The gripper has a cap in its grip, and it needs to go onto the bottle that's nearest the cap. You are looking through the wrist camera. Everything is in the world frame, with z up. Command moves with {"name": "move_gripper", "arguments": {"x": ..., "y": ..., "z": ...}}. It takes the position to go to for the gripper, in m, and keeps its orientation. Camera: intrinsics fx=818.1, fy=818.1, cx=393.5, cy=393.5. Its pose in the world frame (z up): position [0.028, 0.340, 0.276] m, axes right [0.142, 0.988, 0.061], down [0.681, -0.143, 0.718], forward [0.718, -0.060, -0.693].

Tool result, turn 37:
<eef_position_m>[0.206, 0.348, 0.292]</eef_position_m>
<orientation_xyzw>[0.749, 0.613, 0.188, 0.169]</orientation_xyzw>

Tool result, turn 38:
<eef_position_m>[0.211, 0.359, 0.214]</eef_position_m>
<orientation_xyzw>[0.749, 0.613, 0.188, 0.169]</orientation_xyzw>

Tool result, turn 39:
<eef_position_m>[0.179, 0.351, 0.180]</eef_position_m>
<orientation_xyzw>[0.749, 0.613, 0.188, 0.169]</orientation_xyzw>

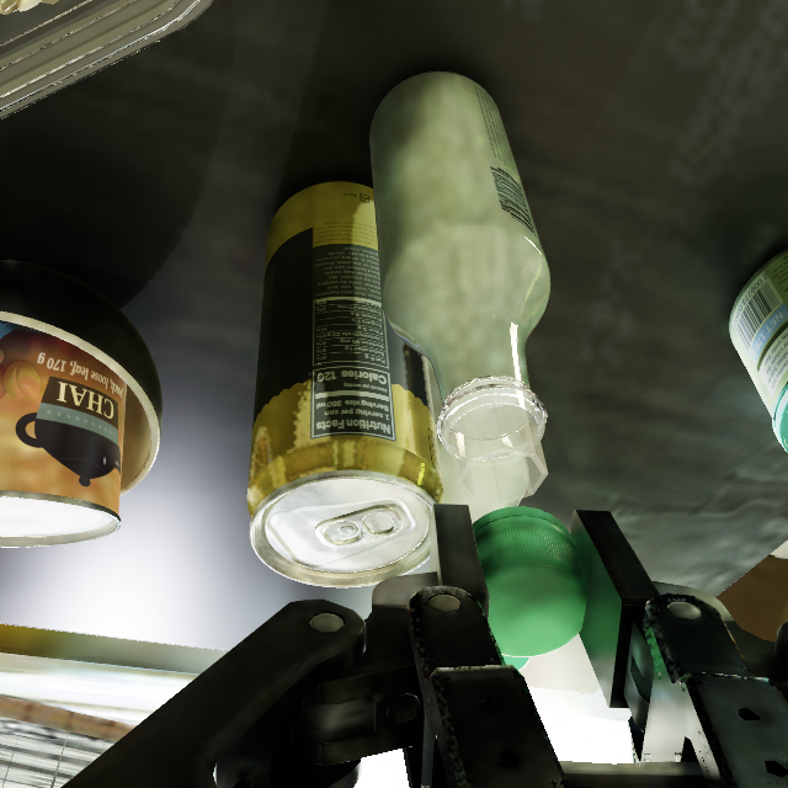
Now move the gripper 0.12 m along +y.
{"name": "move_gripper", "arguments": {"x": 0.179, "y": 0.471, "z": 0.180}}

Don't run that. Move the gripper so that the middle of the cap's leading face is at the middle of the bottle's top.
{"name": "move_gripper", "arguments": {"x": 0.177, "y": 0.351, "z": 0.161}}

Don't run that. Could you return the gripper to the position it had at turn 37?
{"name": "move_gripper", "arguments": {"x": 0.206, "y": 0.348, "z": 0.292}}
